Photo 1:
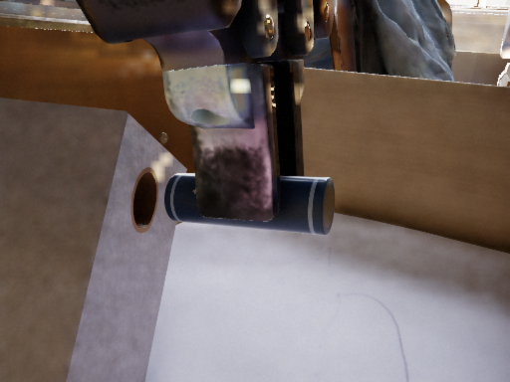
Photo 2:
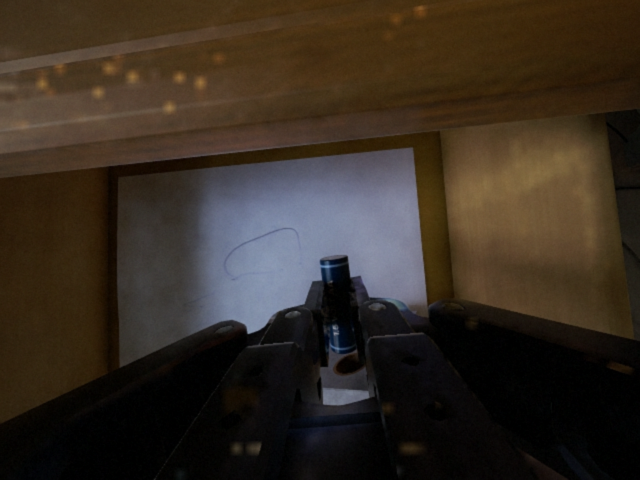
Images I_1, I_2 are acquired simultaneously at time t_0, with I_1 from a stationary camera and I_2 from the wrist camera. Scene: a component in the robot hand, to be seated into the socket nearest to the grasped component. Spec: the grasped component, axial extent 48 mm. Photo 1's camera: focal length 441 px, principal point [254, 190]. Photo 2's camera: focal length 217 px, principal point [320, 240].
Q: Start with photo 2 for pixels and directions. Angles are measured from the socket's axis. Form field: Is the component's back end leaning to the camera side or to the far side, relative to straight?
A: The back end leans 10.5° to the camera side.
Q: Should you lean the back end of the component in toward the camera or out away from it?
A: away
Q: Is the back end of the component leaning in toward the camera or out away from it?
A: toward
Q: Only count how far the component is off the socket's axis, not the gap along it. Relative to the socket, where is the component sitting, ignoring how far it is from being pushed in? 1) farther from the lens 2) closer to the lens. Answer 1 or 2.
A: 2
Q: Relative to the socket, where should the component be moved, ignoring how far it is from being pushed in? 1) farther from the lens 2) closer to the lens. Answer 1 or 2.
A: 1
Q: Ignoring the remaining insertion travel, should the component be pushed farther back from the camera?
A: Yes.
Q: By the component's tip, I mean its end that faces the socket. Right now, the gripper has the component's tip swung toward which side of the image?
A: Left
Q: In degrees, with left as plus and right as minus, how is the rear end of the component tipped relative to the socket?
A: -11.8°
